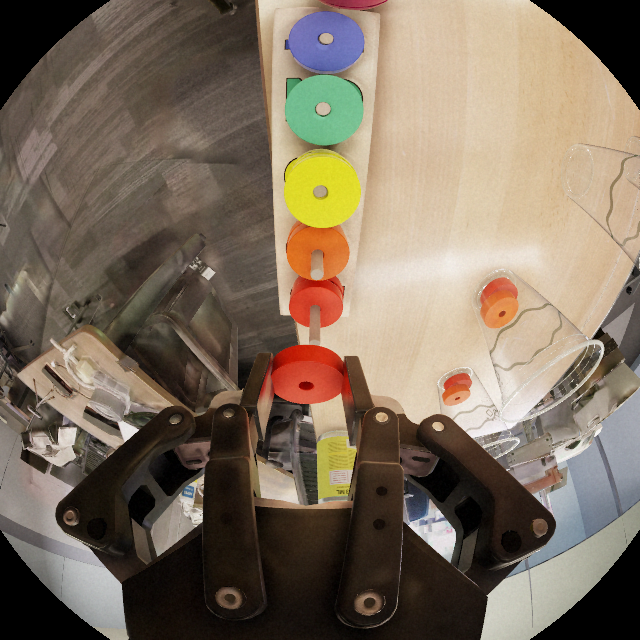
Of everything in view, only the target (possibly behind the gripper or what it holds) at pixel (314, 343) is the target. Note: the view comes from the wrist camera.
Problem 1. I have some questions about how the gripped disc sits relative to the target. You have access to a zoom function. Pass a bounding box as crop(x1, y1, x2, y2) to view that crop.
crop(250, 280, 370, 400)
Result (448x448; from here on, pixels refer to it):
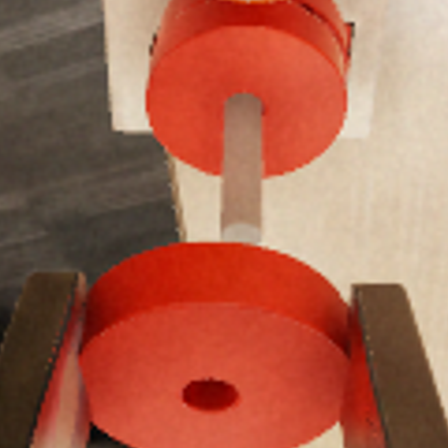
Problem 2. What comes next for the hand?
Move the gripped disc 3.6 mm right and 8.3 mm away from the camera. Then guide it straight on.
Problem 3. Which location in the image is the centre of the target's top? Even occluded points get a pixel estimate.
[241, 238]
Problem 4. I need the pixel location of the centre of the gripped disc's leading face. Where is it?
[214, 331]
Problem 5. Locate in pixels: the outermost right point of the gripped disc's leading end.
[350, 331]
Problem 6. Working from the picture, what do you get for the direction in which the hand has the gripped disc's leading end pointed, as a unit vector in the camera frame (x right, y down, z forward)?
[-0.02, -0.67, 0.75]
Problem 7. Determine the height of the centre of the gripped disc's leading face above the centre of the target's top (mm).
24.5 mm
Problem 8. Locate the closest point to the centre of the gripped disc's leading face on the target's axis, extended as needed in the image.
[240, 366]
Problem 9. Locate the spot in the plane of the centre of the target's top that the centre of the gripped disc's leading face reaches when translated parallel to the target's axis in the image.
[218, 201]
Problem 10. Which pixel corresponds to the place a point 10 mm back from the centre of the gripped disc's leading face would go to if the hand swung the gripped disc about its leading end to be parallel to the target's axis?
[213, 393]
